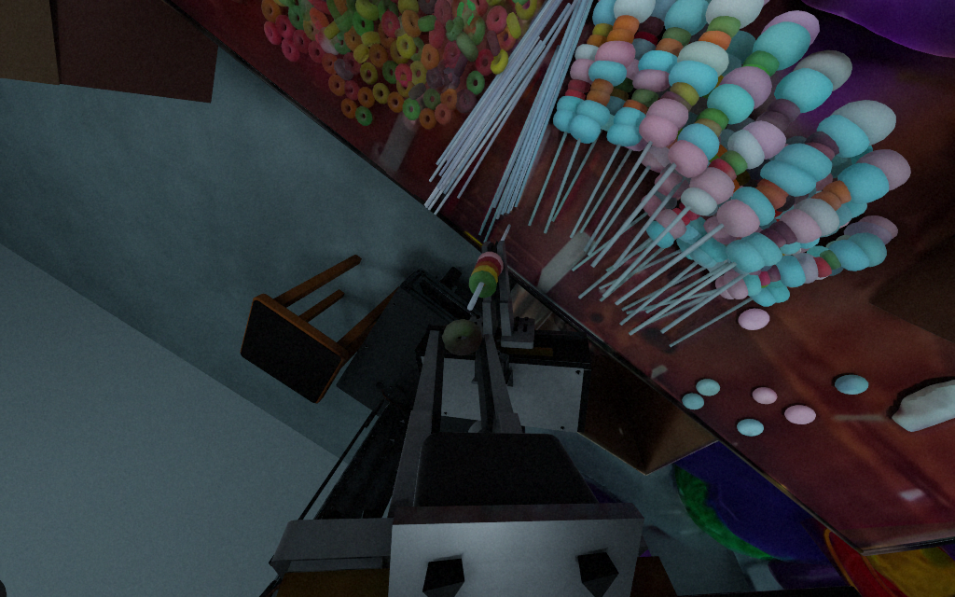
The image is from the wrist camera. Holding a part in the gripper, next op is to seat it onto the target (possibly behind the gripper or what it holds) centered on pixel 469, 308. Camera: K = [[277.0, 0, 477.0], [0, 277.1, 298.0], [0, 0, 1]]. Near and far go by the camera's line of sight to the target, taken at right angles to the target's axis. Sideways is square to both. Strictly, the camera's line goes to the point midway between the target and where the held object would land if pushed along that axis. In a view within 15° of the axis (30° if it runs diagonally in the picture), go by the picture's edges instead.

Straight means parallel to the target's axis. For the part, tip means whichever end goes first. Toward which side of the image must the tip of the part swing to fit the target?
Right
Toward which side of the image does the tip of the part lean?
Left
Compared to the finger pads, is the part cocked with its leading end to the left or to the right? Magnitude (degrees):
0°
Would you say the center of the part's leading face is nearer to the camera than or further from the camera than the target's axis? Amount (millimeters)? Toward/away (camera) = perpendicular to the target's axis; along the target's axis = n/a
nearer, 1 mm
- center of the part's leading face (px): [462, 332]
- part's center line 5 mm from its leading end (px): [462, 339]
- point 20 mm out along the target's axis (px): [459, 329]
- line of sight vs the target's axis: 34°
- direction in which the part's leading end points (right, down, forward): [-0.06, -0.53, 0.85]
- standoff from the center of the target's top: 22 mm
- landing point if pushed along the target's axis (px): [473, 308]
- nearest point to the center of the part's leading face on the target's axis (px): [457, 331]
